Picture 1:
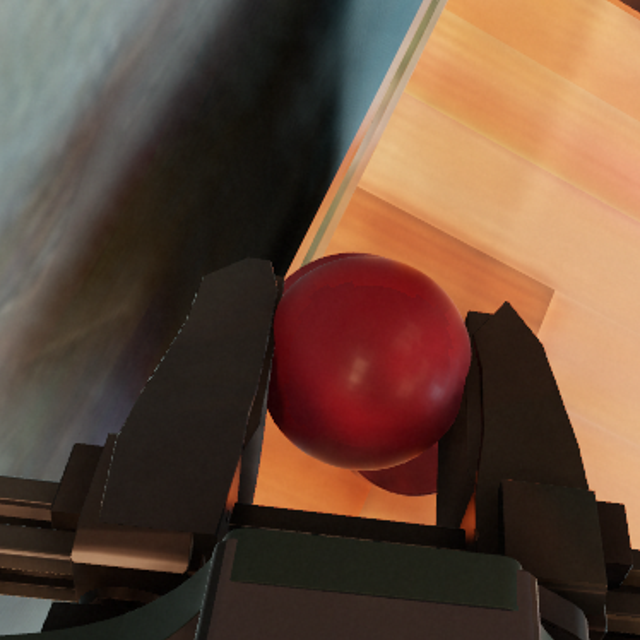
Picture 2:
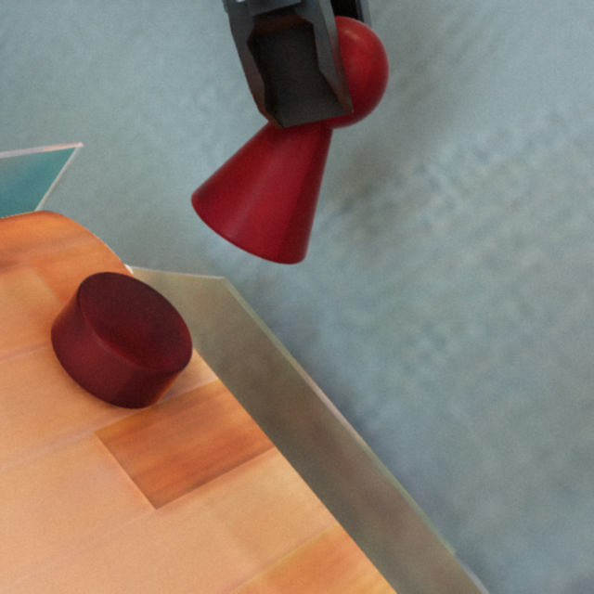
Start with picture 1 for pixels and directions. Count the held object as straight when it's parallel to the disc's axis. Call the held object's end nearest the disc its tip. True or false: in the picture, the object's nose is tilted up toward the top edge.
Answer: True
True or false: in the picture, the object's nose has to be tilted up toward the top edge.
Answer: False
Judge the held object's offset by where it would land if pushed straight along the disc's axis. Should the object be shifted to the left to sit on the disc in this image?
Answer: No
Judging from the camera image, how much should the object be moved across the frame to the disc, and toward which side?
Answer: 24 mm toward the right
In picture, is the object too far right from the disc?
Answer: No
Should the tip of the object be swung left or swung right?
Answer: It should be swung left.
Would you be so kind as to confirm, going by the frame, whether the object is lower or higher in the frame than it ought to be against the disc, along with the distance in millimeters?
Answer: Higher, 10 mm
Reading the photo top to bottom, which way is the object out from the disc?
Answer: Toward the top
